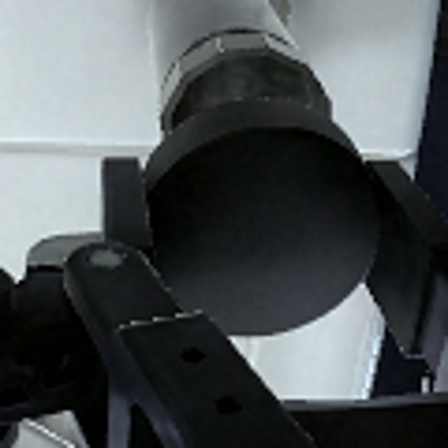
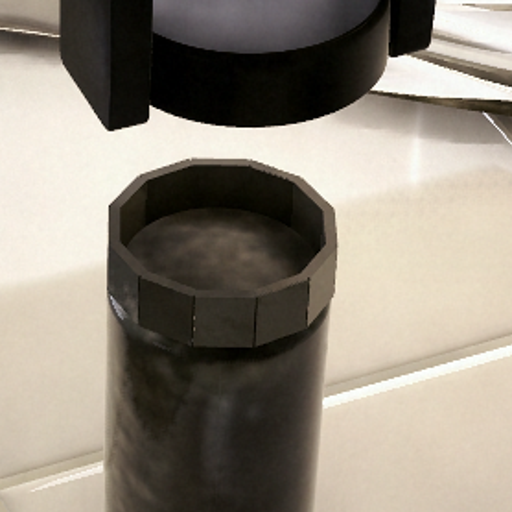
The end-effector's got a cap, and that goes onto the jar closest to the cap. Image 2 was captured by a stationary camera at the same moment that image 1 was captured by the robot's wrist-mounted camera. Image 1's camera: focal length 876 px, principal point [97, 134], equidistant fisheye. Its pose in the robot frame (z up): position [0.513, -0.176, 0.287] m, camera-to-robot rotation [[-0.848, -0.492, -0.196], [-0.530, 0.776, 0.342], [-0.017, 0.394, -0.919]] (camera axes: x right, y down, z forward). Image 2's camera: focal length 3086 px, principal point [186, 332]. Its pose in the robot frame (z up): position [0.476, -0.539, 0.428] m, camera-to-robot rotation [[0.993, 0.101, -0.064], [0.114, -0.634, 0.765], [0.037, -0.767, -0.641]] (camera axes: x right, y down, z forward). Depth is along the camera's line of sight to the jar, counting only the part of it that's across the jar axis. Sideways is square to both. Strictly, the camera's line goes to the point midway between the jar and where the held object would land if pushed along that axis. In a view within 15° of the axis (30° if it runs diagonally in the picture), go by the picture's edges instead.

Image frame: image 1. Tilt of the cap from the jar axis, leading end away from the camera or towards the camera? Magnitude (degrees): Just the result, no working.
Towards, 4 deg
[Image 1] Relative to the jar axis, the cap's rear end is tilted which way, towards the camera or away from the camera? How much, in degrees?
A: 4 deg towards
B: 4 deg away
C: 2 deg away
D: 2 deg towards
B
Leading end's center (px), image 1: [252, 205]
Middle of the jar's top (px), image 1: [248, 130]
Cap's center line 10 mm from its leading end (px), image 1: [260, 234]
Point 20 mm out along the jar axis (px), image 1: [261, 168]
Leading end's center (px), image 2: [248, 53]
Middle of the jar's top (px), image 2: [222, 224]
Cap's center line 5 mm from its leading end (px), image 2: [248, 26]
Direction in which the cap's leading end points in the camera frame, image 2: [0.01, 0.80, 0.60]
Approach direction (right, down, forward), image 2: [-0.04, 0.77, 0.64]
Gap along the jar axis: 33 mm
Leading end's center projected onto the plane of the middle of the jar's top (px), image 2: [238, 214]
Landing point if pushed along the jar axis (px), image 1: [230, 136]
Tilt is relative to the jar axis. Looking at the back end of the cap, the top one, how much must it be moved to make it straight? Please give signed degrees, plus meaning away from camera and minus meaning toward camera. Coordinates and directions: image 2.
-3°
